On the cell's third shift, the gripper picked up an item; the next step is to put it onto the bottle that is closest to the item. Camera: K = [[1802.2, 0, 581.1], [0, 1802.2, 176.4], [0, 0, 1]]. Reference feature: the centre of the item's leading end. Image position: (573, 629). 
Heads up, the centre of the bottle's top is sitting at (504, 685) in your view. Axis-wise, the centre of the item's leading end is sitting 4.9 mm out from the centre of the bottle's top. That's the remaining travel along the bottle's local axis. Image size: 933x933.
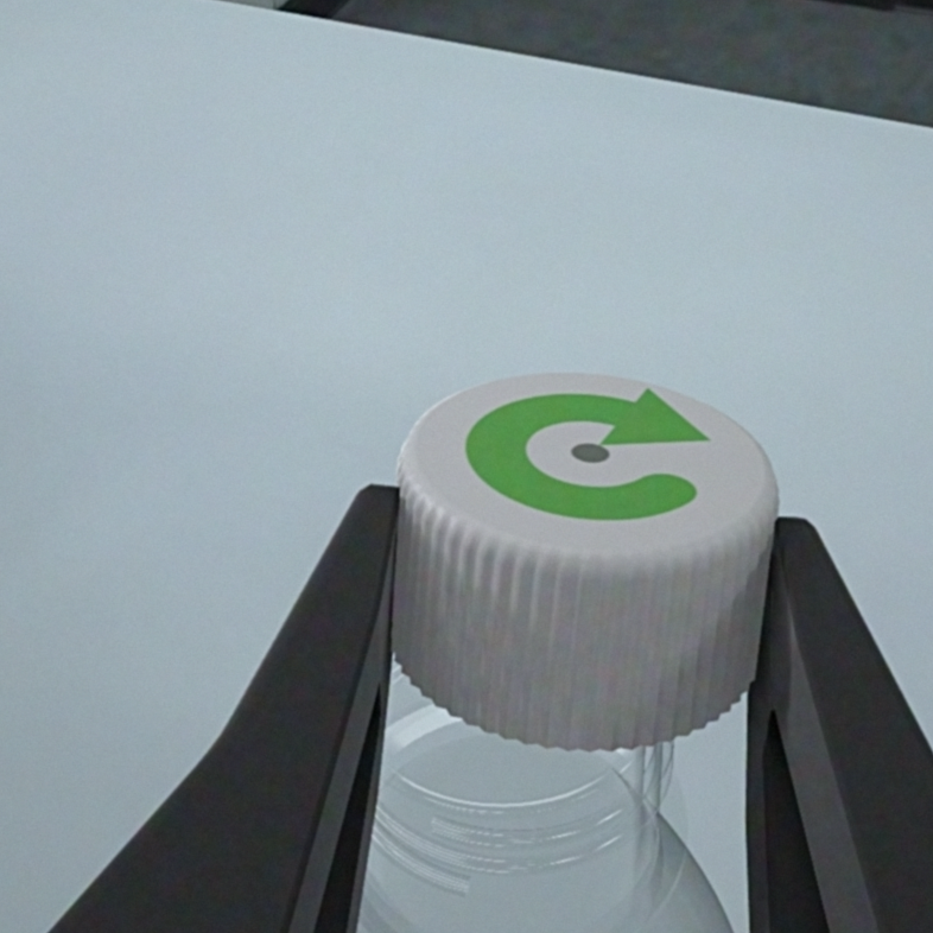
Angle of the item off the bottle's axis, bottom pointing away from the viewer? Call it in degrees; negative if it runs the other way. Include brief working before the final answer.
Bottom at (573, 629)
10 mm back along its center line: (583, 527)
If it were straight, that would be at (574, 538)
The difference has a component of 13.0 px away from the viewer
At about 8.2 px/mm, that's 13.0 / 8.2 = 1.6 mm
Its top leans asin(1.6 / 10) = 9° that way, so its bottom points toward the viewer
Answer: -9
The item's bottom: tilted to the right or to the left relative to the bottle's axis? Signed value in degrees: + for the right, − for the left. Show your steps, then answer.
Bottom at (573, 629)
10 mm back along its center line: (583, 527)
If it were straight, that would be at (574, 538)
The difference has a component of 9.1 px to the right
At about 12.19 px/mm, that's 9.1 / 12.19 = 0.7 mm
Its top leans asin(0.7 / 10) = 4° that way, so its bottom points to the left
Answer: -4
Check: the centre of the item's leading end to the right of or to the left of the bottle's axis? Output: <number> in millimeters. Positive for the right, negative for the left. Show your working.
Bottom at (573, 629), bottle at (504, 685)
Gap along the axis ≈ 4.9 mm
Pushed straight on, it lands at (572, 671)
Its miss has a component of 68.6 px to the right
Scale that way ≈ 11.72 px/mm
Offset = 68.6 / 11.72 = 5.9 mm
Answer: 5.9
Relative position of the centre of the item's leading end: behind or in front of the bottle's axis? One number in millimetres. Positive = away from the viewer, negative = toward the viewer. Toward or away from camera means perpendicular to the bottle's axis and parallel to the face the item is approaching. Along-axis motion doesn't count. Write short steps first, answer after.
Bottom at (573, 629), bottle at (504, 685)
Gap along the axis ≈ 4.9 mm
Pushed straight on, it lands at (572, 671)
Its miss has a component of 13.7 px away from the viewer
Scale that way ≈ 8.7 px/mm
Offset = 13.7 / 8.7 = 1.6 mm
Answer: 1.6
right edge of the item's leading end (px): (758, 640)
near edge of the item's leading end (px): (579, 752)
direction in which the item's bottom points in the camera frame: [-0.08, 0.93, 0.35]
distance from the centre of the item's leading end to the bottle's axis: 6.1 mm
